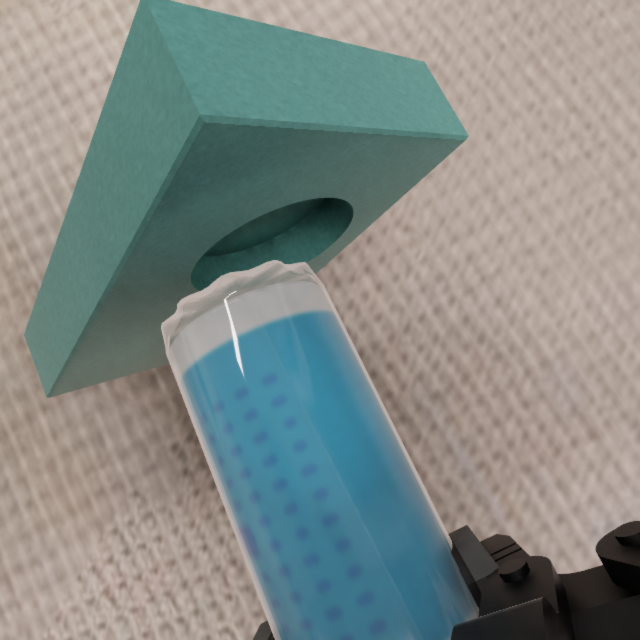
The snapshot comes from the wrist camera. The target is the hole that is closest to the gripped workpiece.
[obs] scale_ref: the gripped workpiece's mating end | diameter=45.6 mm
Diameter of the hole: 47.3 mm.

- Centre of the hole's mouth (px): [274, 250]
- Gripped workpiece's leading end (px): [239, 301]
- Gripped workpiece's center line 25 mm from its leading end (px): [275, 383]
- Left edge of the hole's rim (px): [193, 286]
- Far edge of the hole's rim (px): [282, 275]
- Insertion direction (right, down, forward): [-0.43, -0.88, 0.19]
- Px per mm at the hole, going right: 3.7
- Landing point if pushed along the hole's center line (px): [228, 277]

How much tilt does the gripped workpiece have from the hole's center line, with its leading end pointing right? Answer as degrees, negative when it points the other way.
+1

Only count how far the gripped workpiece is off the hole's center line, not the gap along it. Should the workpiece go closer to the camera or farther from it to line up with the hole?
Closer

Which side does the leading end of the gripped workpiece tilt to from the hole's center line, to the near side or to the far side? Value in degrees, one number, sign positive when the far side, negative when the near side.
+5

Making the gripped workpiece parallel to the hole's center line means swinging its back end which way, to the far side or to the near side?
Far side
